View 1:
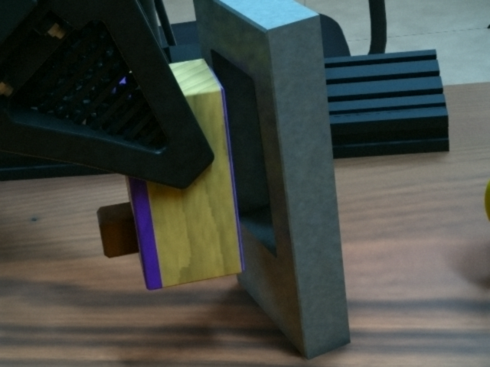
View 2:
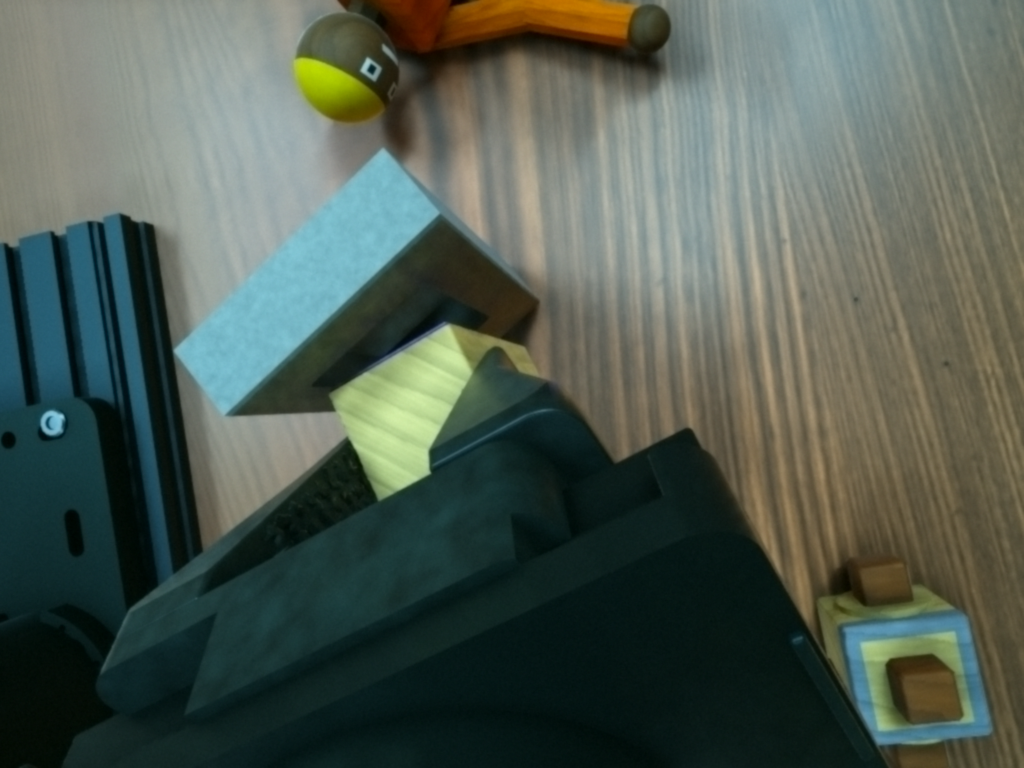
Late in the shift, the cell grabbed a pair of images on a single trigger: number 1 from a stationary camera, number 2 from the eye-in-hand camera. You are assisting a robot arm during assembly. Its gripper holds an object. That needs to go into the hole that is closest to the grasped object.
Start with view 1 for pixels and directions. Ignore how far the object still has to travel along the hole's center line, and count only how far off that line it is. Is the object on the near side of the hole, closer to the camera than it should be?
Yes
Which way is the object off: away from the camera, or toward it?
toward
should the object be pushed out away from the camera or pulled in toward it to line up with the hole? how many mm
pushed out away from the camera, 1 mm
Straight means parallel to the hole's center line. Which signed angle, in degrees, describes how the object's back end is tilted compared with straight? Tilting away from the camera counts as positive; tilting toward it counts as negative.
+10°
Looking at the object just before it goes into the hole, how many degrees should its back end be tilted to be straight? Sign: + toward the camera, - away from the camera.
+10°
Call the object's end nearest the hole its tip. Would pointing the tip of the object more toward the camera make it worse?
Yes
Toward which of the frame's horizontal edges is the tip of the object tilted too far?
Toward the bottom edge
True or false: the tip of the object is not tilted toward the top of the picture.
True
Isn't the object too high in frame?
No
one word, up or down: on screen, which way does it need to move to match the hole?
up
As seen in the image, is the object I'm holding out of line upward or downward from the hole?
downward
